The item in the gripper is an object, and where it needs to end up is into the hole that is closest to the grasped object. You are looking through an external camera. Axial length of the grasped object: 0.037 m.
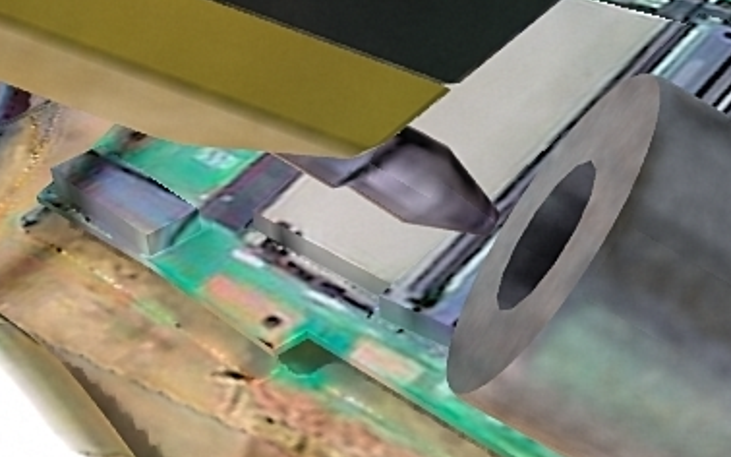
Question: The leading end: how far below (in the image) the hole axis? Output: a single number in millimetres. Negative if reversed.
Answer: 1

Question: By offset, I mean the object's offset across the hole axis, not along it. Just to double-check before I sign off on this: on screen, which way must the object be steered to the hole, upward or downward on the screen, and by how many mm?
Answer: Upward, 1 mm

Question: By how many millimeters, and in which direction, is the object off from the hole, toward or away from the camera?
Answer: 1 mm toward the camera

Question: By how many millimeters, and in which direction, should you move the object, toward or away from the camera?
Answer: 1 mm away from the camera

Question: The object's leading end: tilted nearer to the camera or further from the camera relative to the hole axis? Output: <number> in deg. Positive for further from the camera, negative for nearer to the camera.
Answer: 5.2
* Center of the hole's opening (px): x=544, y=236
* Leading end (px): x=491, y=223
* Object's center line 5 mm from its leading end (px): x=431, y=188
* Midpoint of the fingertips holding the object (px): x=95, y=58
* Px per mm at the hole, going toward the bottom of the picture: 14.7
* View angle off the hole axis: 75.2 degrees
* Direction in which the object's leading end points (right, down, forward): [0.87, 0.45, 0.19]
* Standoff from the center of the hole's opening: 4 mm
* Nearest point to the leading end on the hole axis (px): x=496, y=208
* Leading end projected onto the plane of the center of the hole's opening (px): x=540, y=251
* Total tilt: 5.3 degrees
